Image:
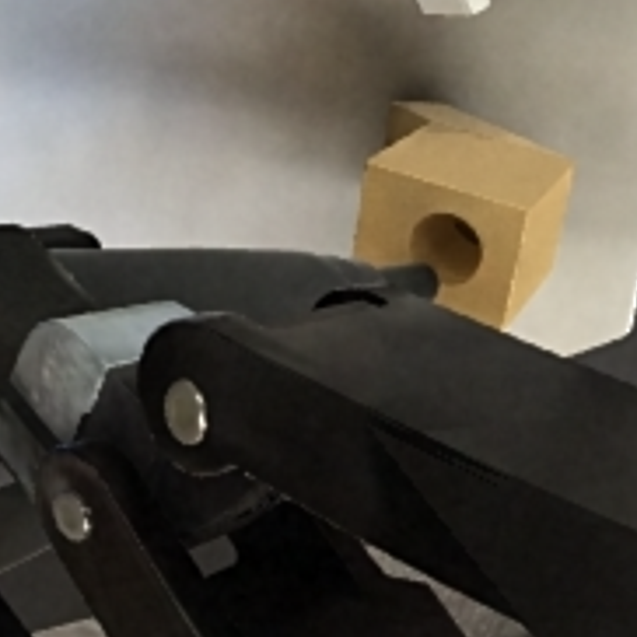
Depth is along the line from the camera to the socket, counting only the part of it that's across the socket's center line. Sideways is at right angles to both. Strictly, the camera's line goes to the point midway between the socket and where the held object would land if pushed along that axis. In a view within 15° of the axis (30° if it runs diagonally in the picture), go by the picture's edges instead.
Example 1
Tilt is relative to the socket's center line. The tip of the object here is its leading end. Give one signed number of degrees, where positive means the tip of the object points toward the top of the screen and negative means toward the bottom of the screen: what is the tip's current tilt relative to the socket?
-12

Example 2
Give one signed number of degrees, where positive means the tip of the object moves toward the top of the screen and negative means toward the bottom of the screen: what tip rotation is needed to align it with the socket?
12

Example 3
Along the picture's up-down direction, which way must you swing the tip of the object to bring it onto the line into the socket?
Upward

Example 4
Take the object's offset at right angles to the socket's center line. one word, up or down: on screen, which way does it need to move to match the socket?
up

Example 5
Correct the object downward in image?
No

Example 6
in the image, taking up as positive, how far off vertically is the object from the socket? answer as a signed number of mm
-2 mm

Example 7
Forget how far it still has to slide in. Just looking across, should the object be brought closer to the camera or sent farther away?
closer
